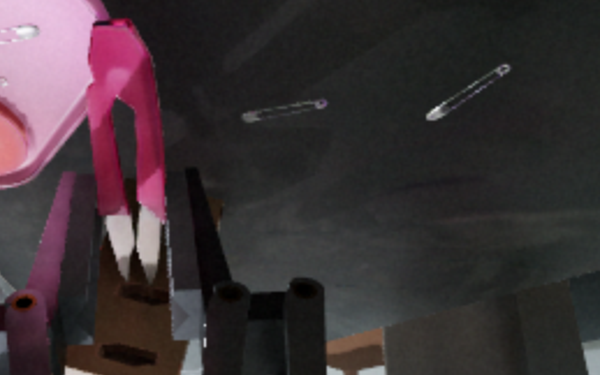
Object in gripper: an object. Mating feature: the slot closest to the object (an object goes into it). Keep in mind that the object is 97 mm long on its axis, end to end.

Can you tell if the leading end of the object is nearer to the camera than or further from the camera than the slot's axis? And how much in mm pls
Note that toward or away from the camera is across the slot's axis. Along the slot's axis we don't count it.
Further, 1.8 mm
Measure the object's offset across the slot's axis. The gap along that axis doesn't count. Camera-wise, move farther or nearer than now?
Nearer
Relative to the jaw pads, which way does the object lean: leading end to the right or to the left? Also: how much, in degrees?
Right, 1 degree
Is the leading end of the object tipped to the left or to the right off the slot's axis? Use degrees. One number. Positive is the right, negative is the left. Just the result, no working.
0
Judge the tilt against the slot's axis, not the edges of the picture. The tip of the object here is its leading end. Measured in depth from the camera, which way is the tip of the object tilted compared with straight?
Toward the camera
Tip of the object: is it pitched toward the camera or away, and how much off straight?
Toward, 27°
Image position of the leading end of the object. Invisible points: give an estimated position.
(139, 285)
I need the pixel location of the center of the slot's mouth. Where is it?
(146, 294)
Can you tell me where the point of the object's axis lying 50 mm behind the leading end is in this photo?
(128, 170)
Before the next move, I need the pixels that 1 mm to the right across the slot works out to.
2.5
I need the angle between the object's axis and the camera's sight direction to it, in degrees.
50 degrees
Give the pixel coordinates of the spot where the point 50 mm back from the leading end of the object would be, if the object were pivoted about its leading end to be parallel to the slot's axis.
(133, 222)
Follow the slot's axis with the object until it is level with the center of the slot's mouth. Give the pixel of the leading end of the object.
(140, 290)
